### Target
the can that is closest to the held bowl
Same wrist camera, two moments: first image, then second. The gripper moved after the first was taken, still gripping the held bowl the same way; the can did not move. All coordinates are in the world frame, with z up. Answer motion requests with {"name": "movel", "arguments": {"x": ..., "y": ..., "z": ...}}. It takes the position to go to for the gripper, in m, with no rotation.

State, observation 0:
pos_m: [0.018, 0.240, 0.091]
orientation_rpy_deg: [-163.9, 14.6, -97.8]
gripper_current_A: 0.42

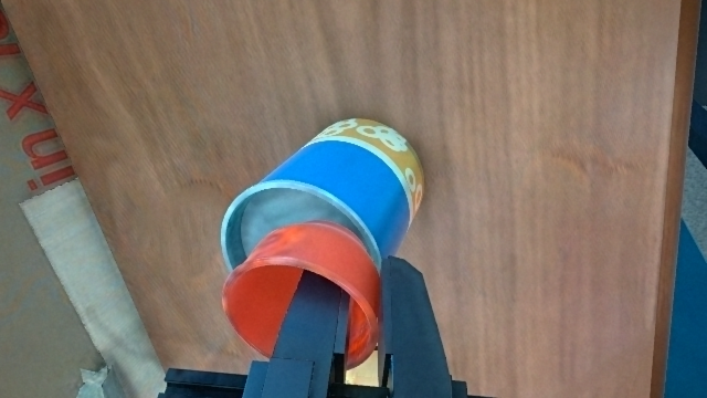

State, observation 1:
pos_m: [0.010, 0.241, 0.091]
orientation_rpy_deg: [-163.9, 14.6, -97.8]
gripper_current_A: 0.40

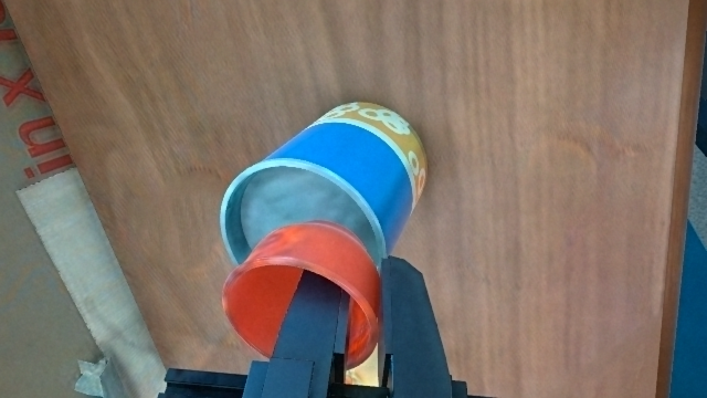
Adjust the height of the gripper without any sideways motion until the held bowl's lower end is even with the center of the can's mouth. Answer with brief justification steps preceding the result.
Now at [0.010, 0.241, 0.091]
Move by [0.000, 0.000, -0.003]
x: 0.010 + 0.000 = 0.010
y: 0.241 + 0.000 = 0.241
z: 0.091 - 0.003 = 0.088
Answer: {"name": "movel", "arguments": {"x": 0.010, "y": 0.241, "z": 0.088}}
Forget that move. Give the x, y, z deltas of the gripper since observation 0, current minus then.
[-0.008, 0.001, 0.000]
